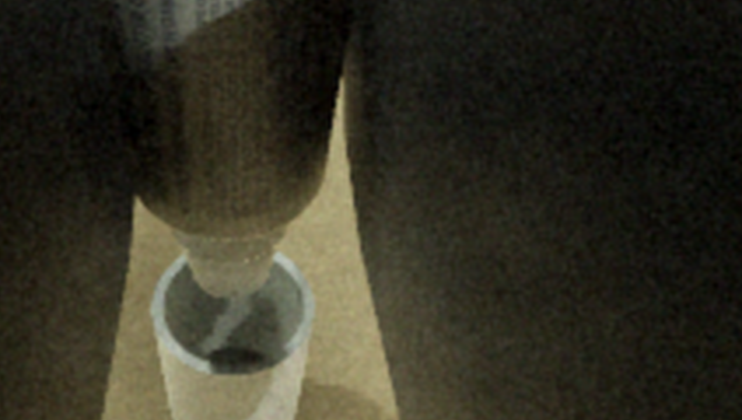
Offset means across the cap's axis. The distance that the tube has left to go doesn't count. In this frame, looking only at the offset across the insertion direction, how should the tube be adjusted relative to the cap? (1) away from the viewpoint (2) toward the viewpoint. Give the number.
2
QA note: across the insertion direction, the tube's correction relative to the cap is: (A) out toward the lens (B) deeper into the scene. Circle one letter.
A
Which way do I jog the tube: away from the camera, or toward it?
toward
